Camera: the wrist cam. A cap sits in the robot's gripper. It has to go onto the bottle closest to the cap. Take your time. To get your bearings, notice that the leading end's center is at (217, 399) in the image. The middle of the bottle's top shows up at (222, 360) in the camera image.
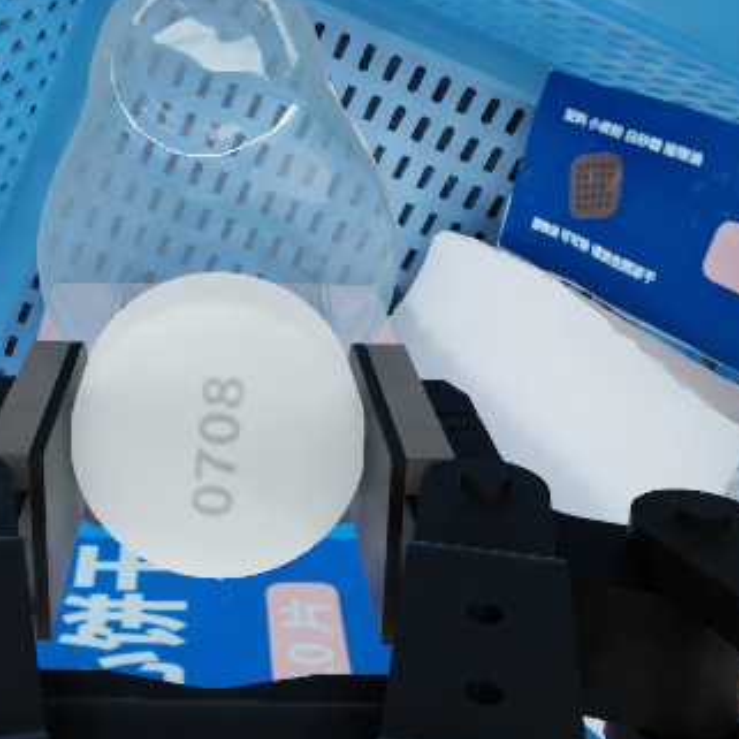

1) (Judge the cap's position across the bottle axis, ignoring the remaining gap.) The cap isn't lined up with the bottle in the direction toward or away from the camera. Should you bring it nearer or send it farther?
Nearer
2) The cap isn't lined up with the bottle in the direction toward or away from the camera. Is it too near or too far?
Too far
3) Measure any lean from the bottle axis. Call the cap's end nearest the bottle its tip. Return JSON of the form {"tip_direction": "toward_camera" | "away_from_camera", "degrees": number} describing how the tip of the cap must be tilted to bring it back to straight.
{"tip_direction": "toward_camera", "degrees": 10}
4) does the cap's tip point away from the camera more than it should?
yes
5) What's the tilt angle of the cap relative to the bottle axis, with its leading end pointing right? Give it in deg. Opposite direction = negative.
1
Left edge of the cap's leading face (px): (84, 403)
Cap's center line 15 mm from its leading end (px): (217, 442)
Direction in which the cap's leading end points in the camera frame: [0.03, -0.24, 0.97]
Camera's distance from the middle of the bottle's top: 16.1 cm
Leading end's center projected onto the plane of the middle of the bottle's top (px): (217, 377)
